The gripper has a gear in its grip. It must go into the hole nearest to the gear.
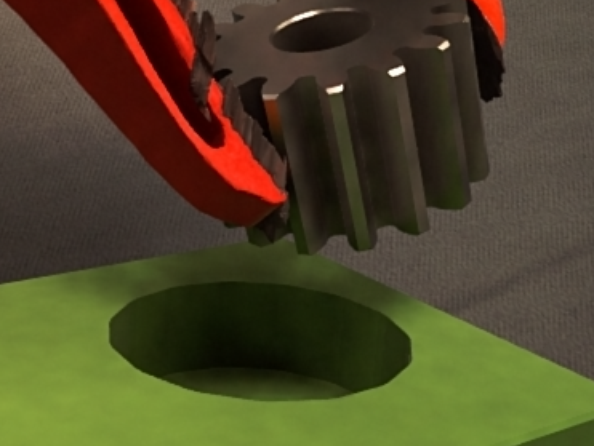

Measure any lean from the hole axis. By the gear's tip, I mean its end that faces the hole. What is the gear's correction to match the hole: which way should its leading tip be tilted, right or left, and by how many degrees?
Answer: Left, 14 degrees
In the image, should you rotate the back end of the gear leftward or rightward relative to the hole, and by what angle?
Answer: Rightward, 14°
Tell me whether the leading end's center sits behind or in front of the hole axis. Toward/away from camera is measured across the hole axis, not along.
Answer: Behind
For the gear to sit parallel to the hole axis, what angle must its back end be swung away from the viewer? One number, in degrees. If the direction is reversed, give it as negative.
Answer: 14
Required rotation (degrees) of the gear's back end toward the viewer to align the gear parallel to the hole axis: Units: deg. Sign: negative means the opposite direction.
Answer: -14
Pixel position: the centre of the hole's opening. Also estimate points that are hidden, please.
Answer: [259, 334]
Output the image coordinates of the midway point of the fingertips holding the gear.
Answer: [366, 131]
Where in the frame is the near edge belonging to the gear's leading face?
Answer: [358, 253]
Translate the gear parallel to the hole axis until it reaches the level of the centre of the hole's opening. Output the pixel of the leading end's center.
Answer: [340, 293]
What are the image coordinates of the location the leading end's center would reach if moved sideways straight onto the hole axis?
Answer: [268, 211]
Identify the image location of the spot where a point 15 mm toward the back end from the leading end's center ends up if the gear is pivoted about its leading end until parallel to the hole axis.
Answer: [358, 85]
